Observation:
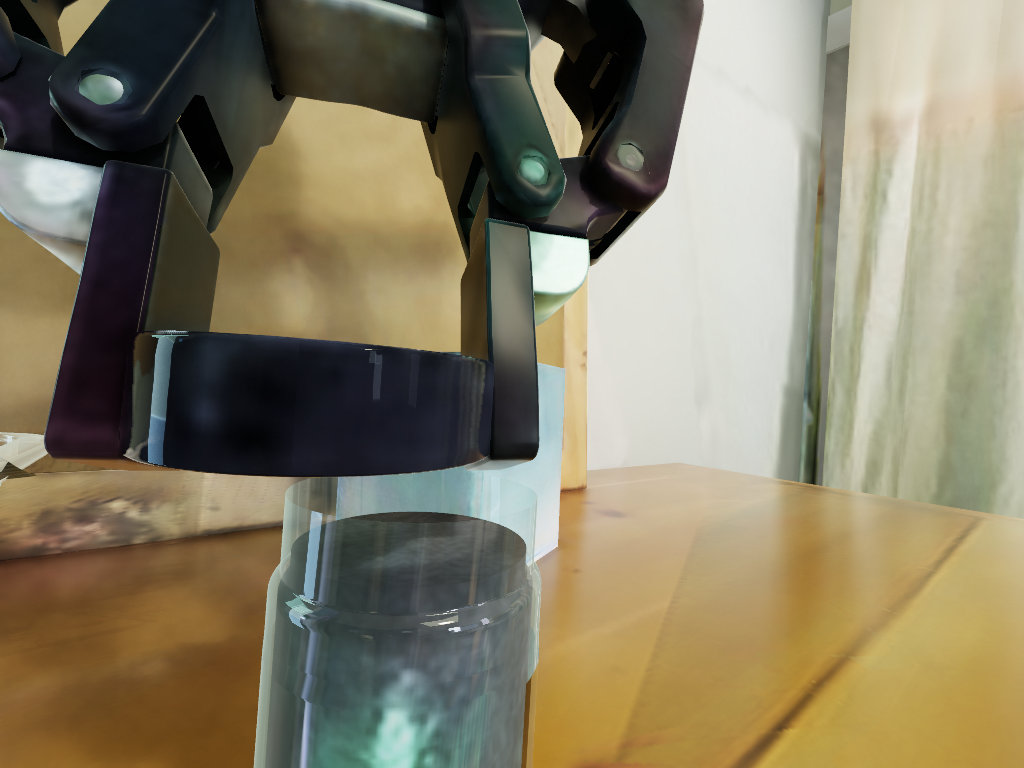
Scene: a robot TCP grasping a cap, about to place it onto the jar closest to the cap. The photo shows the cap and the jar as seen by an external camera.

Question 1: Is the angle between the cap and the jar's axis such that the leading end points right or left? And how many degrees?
0°
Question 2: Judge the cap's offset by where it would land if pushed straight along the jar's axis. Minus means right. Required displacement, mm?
-13 mm
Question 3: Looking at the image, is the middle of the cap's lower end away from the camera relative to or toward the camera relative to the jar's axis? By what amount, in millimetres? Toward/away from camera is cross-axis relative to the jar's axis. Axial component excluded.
8 mm toward
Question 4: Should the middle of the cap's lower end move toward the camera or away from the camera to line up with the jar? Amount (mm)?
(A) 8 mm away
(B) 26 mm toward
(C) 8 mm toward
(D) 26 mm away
A
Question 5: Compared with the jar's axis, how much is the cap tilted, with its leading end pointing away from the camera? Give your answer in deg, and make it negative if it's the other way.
+1
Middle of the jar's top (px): (415, 540)
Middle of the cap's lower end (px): (329, 445)
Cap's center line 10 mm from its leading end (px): (334, 373)
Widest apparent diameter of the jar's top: 235 px
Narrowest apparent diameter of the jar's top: 77 px
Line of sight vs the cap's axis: 82°
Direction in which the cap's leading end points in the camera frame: [-0.06, 1.00, -0.01]
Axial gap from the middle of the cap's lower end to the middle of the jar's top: 16 mm
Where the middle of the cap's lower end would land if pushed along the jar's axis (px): (321, 562)
